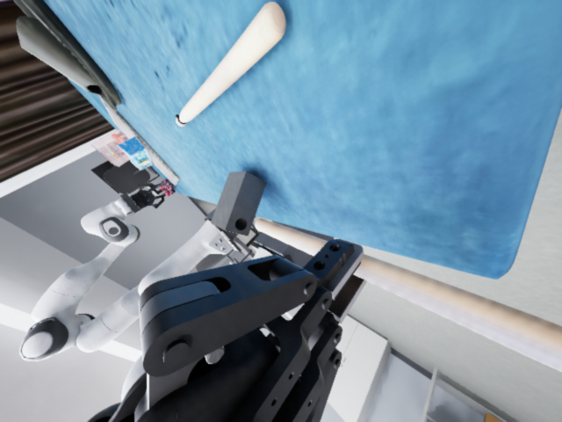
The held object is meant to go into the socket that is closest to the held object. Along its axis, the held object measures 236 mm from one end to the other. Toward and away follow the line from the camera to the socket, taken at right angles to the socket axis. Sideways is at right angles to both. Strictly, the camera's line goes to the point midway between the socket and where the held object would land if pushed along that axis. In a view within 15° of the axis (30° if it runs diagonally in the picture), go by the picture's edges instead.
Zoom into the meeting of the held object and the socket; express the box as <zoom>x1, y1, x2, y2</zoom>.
<zoom>210, 180, 310, 280</zoom>
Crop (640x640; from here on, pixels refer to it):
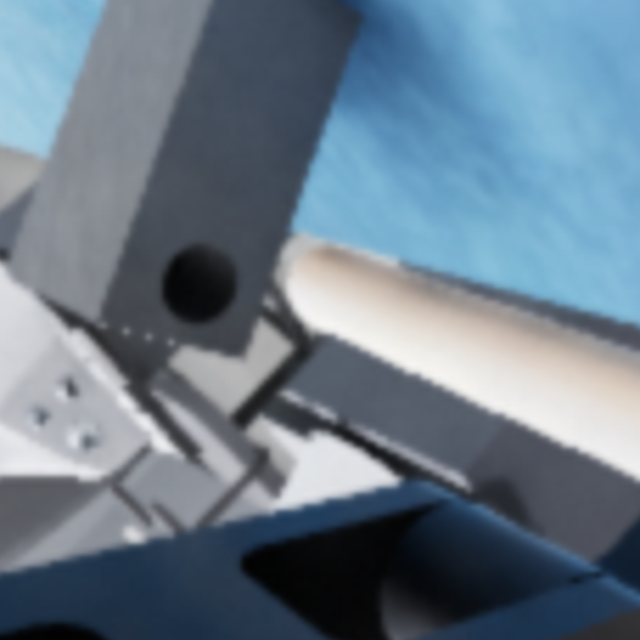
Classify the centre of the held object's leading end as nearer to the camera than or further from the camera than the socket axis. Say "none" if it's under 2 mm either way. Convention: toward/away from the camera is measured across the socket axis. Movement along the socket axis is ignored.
further
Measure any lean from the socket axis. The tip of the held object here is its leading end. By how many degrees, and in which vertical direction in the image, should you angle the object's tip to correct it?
2° down
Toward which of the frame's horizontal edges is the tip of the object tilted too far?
Toward the top edge
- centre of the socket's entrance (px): (200, 283)
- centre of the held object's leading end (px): (312, 279)
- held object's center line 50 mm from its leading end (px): (487, 351)
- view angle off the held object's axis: 35°
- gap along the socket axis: 19.7 mm
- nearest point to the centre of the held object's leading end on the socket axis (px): (252, 305)
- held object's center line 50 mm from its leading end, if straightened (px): (491, 341)
